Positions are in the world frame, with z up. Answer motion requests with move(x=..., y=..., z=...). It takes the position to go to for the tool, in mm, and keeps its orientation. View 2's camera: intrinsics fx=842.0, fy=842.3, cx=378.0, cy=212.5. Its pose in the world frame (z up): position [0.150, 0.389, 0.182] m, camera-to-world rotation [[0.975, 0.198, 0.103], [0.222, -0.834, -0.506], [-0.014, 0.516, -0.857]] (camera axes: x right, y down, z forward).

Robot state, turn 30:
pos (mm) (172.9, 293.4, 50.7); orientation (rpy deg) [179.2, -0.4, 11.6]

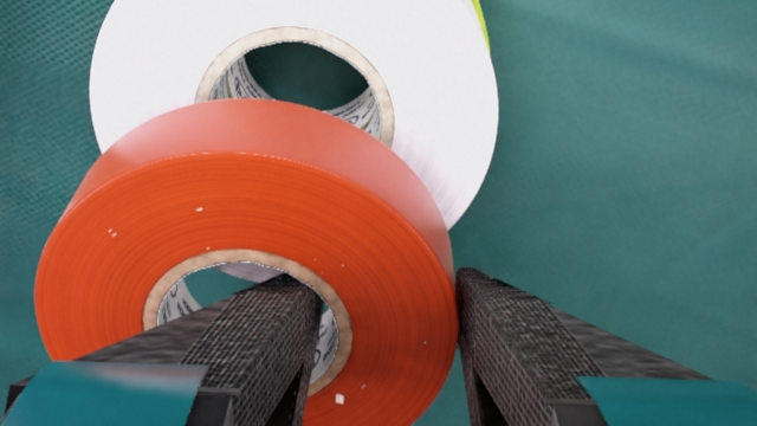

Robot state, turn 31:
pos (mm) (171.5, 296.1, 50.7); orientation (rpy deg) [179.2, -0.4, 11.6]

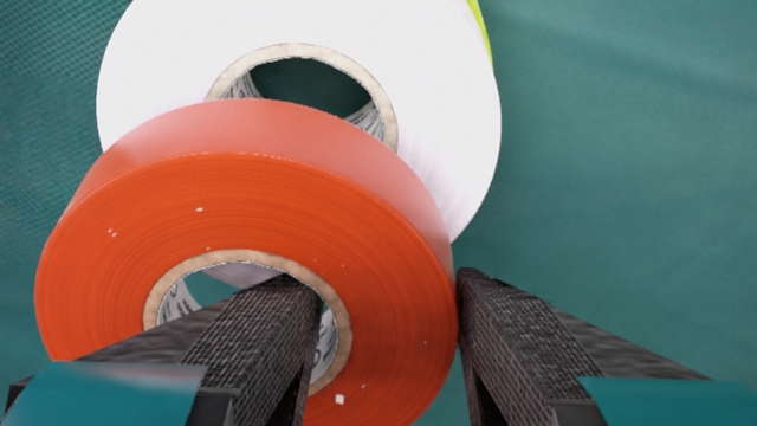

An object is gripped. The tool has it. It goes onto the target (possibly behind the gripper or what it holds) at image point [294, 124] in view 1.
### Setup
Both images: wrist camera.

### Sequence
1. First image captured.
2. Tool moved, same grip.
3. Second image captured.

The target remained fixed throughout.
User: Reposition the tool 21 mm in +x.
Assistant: move(x=192.5, y=296.1, z=50.7)
